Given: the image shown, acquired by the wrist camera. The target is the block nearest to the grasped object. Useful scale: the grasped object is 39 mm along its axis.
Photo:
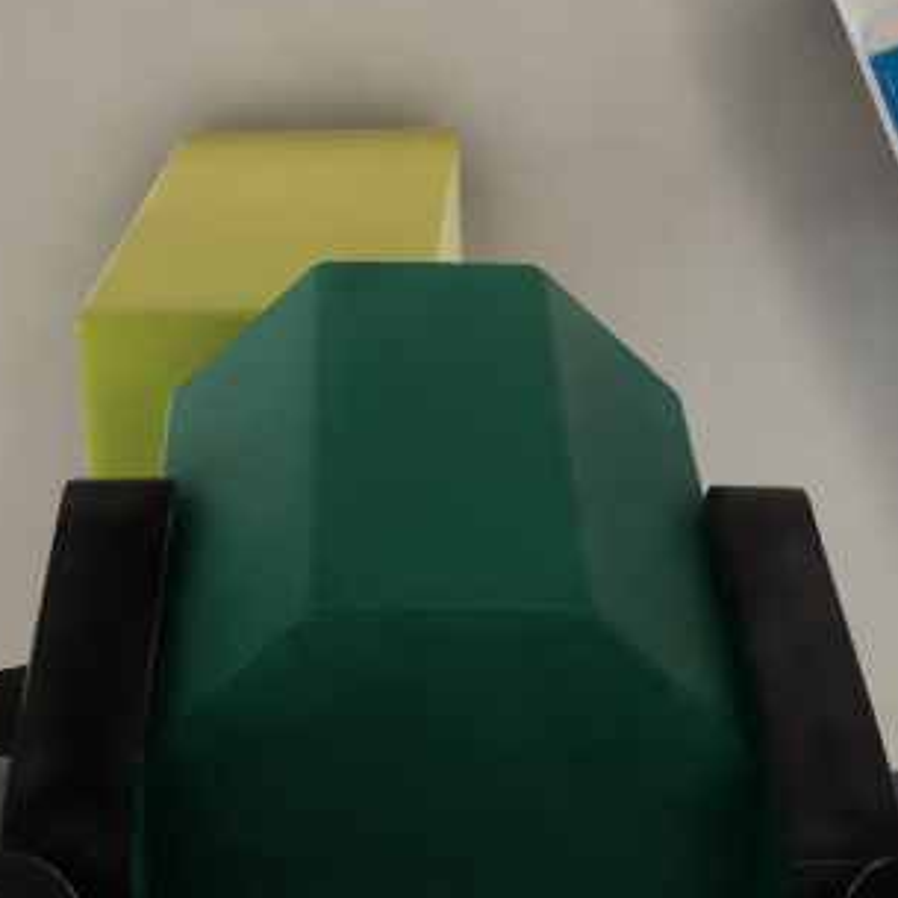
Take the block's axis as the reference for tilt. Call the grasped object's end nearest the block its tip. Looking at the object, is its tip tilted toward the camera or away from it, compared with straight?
toward
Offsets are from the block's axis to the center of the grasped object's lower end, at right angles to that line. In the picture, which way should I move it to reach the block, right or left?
left
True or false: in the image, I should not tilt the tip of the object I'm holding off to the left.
True
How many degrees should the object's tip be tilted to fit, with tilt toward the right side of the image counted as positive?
7°
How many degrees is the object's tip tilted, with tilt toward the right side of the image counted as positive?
-7°
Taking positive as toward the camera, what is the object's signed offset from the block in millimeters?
+12.9 mm
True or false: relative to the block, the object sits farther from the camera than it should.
False
